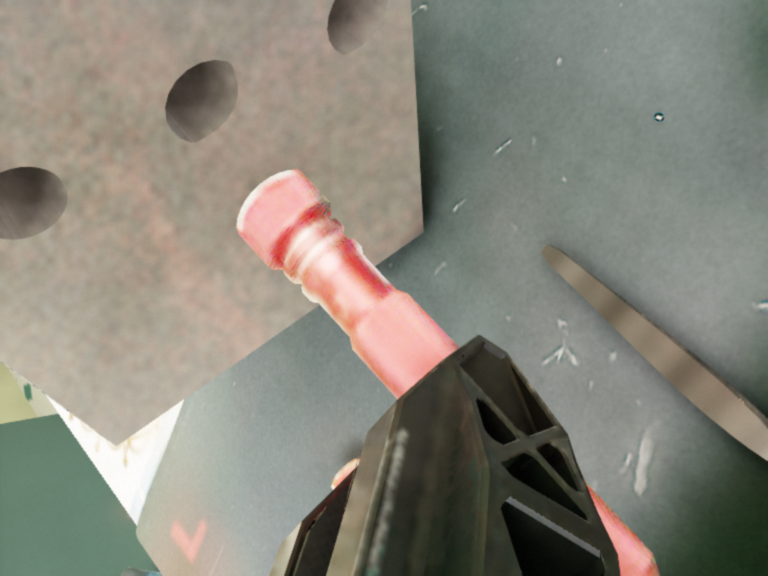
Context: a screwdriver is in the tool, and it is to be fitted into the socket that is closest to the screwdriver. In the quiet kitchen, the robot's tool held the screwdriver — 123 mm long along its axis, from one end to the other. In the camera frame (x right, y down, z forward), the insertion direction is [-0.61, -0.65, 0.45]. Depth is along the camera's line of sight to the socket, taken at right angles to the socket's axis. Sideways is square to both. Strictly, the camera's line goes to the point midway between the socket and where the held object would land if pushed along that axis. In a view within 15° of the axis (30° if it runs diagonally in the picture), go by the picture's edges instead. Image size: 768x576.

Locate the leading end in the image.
[265, 200]
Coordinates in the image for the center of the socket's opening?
[203, 101]
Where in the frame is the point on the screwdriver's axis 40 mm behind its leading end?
[420, 368]
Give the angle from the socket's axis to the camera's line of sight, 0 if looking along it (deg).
42°
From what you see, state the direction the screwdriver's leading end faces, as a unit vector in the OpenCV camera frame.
[-0.66, -0.70, 0.27]
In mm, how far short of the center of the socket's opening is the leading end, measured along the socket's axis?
23.4 mm
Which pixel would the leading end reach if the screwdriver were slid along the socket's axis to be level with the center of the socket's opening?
[200, 127]
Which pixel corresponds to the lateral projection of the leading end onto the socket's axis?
[271, 173]
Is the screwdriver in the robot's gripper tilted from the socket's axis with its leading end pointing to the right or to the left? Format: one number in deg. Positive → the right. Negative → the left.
0
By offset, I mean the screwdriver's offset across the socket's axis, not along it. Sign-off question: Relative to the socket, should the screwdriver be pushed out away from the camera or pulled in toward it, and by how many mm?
In toward the camera, 4.2 mm
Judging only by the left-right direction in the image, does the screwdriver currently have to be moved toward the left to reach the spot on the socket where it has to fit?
No
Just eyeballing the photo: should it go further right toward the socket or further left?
It should go further right.
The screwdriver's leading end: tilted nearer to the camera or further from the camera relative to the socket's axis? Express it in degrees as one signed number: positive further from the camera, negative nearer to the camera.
-11
